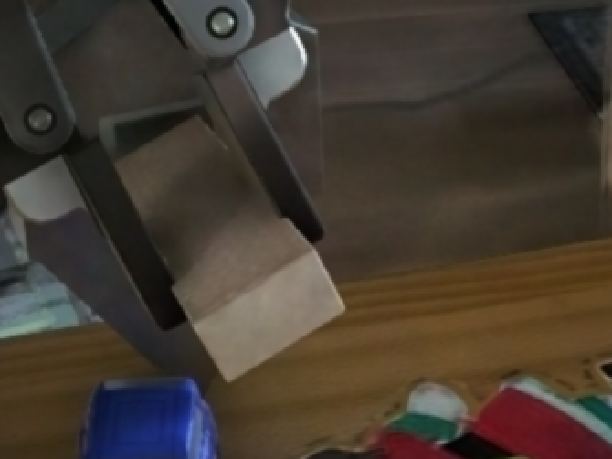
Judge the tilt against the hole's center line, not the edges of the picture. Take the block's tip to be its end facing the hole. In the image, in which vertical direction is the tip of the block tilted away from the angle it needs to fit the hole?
Down
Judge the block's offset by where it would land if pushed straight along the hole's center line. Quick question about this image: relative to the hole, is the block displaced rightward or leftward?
It's displaced leftward.
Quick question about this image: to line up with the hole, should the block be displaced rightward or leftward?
It should be displaced rightward.
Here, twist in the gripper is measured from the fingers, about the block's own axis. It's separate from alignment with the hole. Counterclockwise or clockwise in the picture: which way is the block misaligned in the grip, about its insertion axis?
counterclockwise
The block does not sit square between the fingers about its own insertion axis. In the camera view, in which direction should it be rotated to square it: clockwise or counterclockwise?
Clockwise
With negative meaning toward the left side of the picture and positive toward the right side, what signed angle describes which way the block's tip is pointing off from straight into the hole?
+2°
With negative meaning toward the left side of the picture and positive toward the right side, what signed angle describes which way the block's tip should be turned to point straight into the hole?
-2°
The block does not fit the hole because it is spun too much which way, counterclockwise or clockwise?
counterclockwise
